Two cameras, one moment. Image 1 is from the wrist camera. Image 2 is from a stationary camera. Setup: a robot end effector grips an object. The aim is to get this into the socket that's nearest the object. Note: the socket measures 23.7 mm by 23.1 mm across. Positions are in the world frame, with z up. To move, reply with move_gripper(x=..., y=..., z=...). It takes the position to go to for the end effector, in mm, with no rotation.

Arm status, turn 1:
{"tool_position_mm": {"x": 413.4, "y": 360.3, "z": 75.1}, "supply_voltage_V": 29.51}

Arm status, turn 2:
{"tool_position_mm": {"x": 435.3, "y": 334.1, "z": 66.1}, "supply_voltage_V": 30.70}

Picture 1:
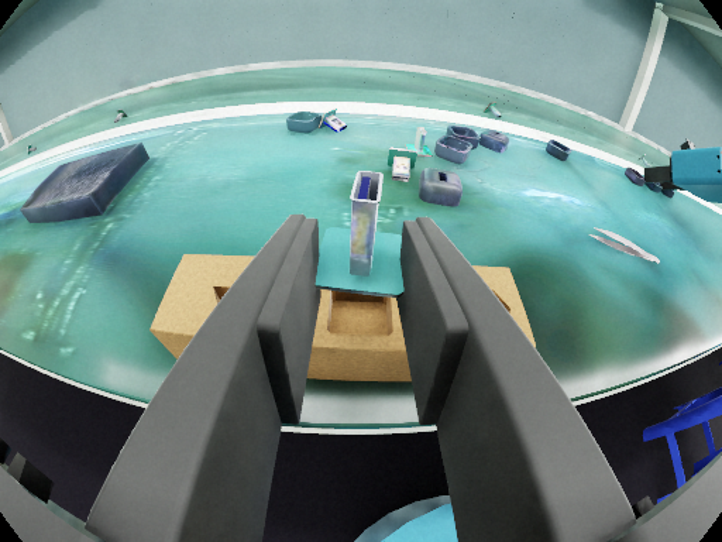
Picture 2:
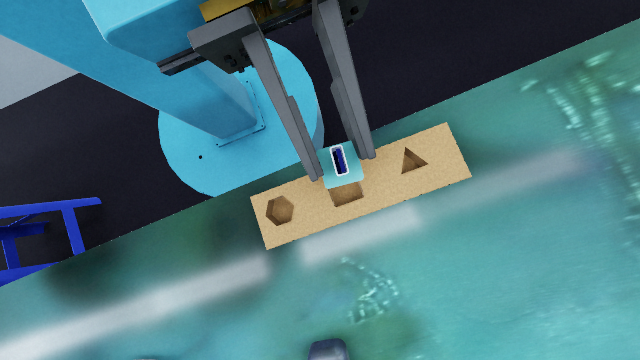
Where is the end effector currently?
{"x": 435.3, "y": 334.1, "z": 66.1}
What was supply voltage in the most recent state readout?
30.70 V
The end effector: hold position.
move_gripper(x=435.3, y=334.1, z=66.1)
